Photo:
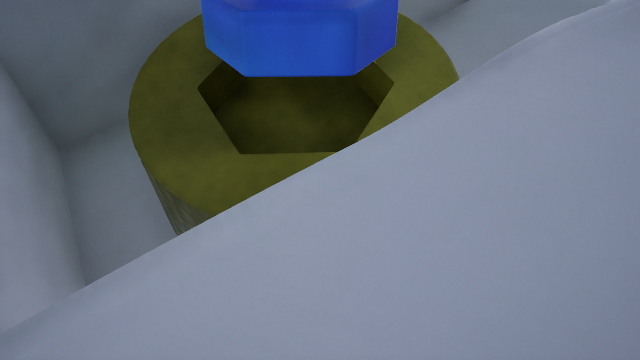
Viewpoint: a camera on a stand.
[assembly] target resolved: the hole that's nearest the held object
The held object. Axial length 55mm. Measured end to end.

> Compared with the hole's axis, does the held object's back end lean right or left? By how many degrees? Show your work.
Leading end at (300, 47)
10 mm back along its center line: (299, 7)
If it were straight, that would be at (299, 14)
The difference has a component of 1.5 px right
At about 4.08 px/mm, that's 1.5 / 4.08 = 0.4 mm
Its back end leans asin(0.4 / 10) = 2° that way, so its leading end points left
=> 2° right

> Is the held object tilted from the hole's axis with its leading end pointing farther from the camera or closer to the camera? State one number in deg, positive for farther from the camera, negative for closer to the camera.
-22

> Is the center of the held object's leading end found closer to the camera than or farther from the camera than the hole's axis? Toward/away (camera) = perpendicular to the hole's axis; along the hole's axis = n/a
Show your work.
Leading end at (300, 47), hole at (295, 85)
Gap along the axis ≈ 12.0 mm
Pushed straight in, it lands at (302, 81)
Its miss has a component of 3.2 px farther from the camera
Scale that way ≈ 2.53 px/mm
Offset = 3.2 / 2.53 = 1.3 mm
=> farther

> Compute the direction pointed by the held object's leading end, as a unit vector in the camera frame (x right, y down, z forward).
[0.01, 0.85, 0.53]
